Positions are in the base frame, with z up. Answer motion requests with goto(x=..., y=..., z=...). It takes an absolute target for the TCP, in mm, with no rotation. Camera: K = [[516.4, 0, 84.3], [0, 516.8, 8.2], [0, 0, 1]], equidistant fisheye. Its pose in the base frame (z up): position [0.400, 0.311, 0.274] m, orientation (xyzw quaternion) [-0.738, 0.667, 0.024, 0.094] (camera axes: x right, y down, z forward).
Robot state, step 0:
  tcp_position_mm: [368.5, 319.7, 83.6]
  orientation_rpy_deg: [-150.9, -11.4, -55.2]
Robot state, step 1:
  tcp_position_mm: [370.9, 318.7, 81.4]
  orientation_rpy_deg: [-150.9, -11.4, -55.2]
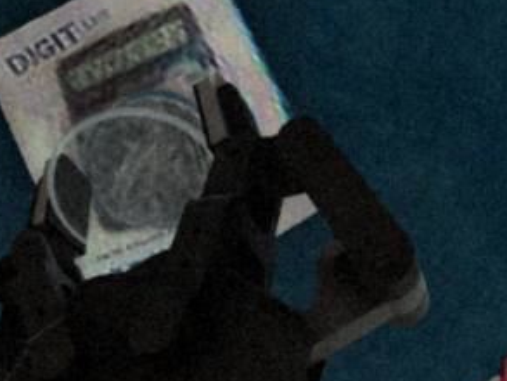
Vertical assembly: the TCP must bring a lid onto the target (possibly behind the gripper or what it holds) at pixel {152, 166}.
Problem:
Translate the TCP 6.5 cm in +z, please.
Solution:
goto(x=370.9, y=318.7, z=146.4)
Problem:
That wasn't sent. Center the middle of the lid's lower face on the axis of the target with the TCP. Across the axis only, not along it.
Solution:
goto(x=370.3, y=314.7, z=81.4)
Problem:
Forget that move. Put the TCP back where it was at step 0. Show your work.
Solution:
Now at [370.9, 318.7, 81.4]
Move by [-2.4, 1.0, 2.2]
x: 370.9 - 2.4 = 368.5
y: 318.7 + 1.0 = 319.7
z: 81.4 + 2.2 = 83.6
So: goto(x=368.5, y=319.7, z=83.6)
